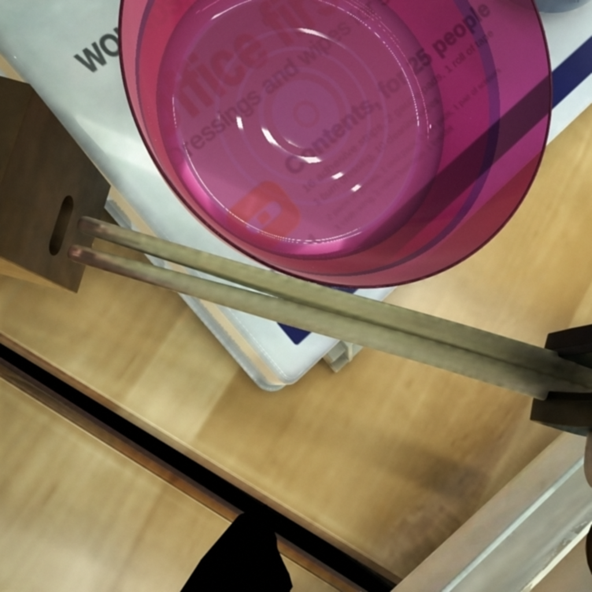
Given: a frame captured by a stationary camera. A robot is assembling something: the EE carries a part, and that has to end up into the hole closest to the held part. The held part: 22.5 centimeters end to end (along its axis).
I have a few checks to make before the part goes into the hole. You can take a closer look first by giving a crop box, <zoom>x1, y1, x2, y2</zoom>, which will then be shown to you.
<zoom>0, 60, 310, 370</zoom>
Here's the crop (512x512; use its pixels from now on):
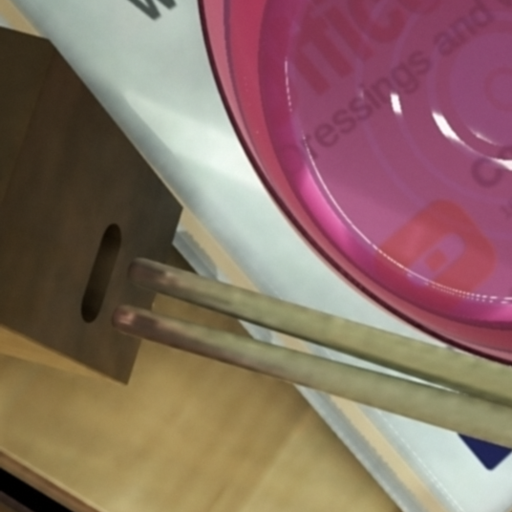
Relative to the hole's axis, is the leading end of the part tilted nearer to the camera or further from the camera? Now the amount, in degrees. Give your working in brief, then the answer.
If it were straight, the part would be seen about 72° from end-on
It's seen about 75° from end-on
Its tail end leans 75 - 72 = 3° further from the camera, so its leading end points nearer to the camera
Final answer: 3° nearer
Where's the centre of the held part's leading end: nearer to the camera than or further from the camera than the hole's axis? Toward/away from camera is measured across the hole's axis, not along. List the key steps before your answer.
Leading end at (122, 292), hole at (101, 273)
Gap along the axis ≈ 6.9 mm
Pushed straight in, it lands at (74, 279)
Its miss has a component of 25.2 px nearer to the camera
Scale that way ≈ 2.55 px/mm
Offset = 25.2 / 2.55 = 9.9 mm
Final answer: Nearer
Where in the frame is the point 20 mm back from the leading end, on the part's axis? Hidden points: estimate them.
(262, 333)
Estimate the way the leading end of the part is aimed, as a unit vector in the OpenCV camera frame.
[-0.96, -0.28, -0.05]
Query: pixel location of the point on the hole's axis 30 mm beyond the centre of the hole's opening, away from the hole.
(299, 326)
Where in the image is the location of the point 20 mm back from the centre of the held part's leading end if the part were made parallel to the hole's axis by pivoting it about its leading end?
(262, 330)
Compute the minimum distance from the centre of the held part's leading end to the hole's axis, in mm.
10.0
